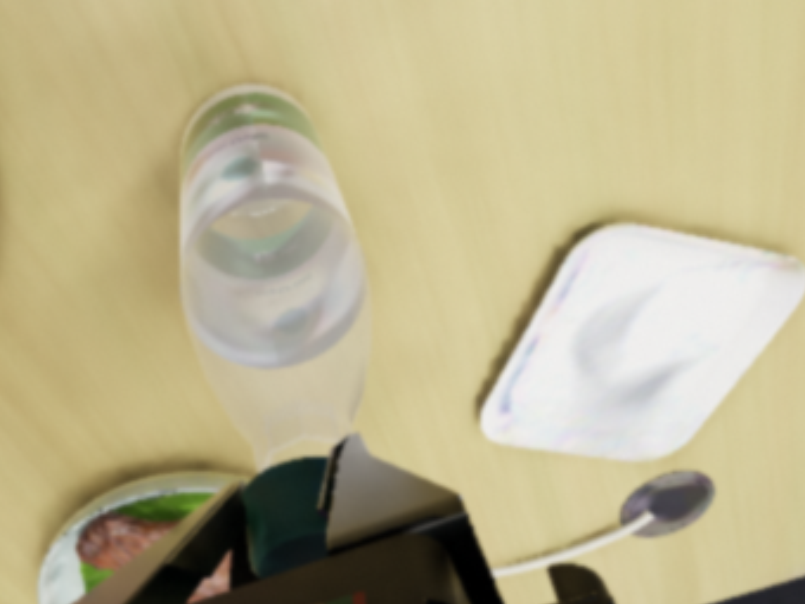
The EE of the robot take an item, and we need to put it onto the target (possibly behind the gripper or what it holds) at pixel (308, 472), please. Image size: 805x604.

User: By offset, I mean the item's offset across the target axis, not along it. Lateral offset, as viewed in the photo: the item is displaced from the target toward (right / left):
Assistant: Left

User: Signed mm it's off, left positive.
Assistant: 1.6 mm

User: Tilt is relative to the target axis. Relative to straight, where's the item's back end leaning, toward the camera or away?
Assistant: It's leaning away from the camera.

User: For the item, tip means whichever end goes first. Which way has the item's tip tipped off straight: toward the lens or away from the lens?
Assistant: Toward the lens, by 11°.

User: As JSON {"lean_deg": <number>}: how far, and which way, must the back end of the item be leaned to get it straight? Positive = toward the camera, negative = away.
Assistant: {"lean_deg": 11}
